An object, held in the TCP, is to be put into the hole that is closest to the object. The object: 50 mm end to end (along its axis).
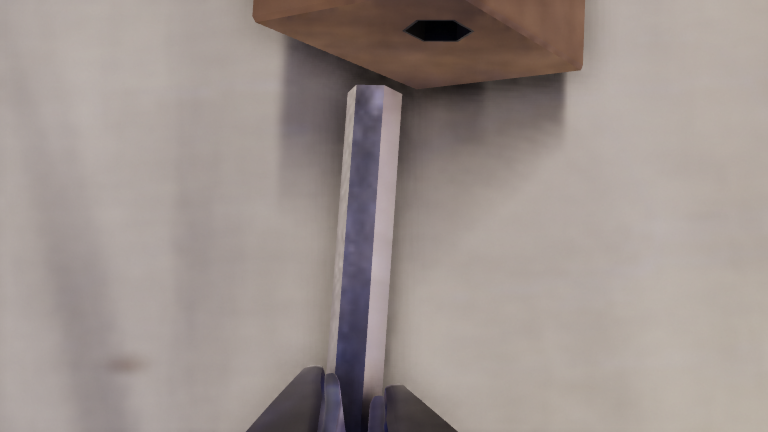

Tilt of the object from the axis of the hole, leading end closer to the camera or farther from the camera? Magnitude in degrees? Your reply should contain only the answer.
3 deg farther

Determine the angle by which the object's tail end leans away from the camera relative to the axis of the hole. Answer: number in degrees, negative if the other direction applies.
-3

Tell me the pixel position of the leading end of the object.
(374, 93)

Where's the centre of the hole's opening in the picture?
(438, 31)

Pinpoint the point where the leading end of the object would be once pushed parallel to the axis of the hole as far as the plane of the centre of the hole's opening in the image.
(378, 38)

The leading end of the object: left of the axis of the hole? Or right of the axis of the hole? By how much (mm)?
5.9 mm left

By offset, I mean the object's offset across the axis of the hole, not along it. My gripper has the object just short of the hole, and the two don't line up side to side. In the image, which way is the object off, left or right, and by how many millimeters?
Left, 5.9 mm

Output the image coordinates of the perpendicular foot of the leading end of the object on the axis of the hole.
(435, 88)

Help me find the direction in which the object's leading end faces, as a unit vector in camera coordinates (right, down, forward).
[0.07, -0.99, 0.16]

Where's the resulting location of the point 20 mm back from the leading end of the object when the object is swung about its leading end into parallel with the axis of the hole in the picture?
(363, 293)

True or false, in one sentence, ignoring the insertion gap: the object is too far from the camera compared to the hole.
True, it is too far from the camera.

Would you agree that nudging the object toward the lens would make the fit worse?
No

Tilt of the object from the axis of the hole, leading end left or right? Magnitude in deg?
1 deg right

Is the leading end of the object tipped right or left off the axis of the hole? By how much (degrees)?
1 deg right
